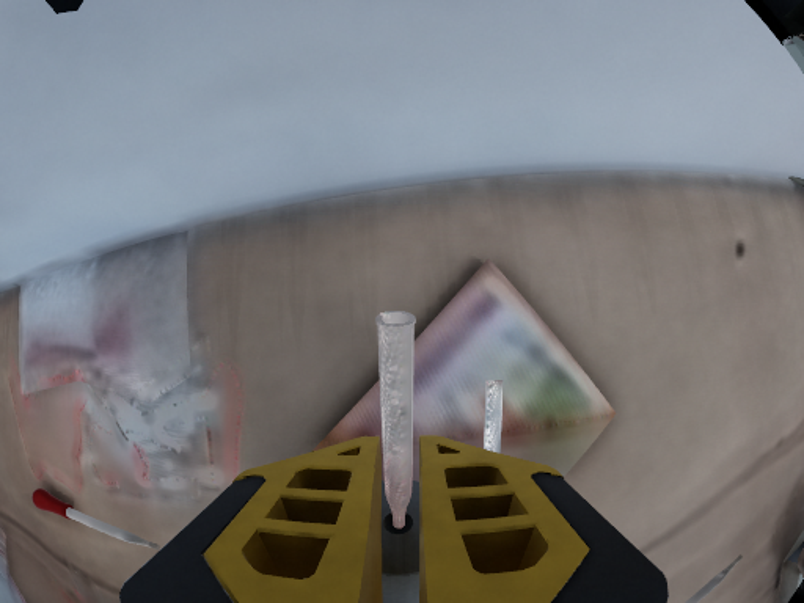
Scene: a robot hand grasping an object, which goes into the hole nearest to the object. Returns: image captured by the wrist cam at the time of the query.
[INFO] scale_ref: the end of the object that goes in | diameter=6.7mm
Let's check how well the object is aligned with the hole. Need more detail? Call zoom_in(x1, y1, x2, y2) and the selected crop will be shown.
zoom_in(320, 420, 480, 580)
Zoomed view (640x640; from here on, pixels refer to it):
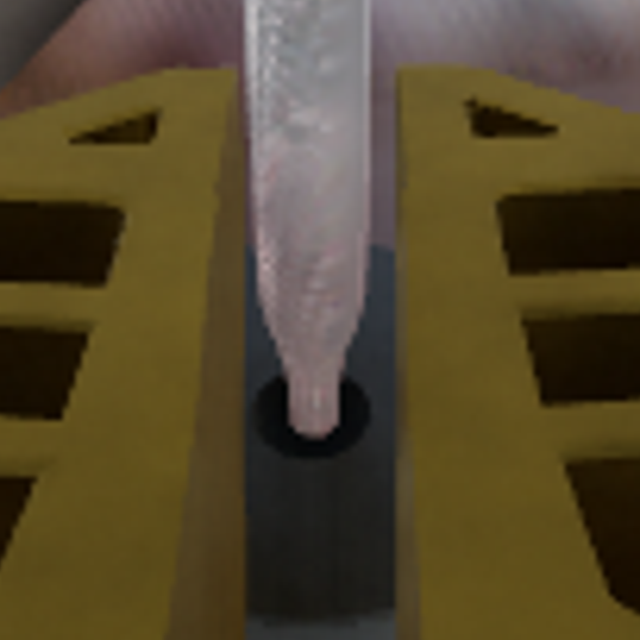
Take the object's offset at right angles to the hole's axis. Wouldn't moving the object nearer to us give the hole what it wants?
No
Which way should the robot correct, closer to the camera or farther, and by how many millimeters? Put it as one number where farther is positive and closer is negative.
+2 mm
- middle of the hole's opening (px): [311, 412]
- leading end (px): [314, 417]
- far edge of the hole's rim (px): [310, 367]
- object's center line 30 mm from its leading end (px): [309, 115]
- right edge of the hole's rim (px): [371, 411]
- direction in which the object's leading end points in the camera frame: [0.00, 0.94, 0.35]
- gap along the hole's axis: 3 mm
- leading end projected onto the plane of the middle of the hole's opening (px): [314, 436]
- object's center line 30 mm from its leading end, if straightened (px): [310, 118]
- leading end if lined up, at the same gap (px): [310, 393]
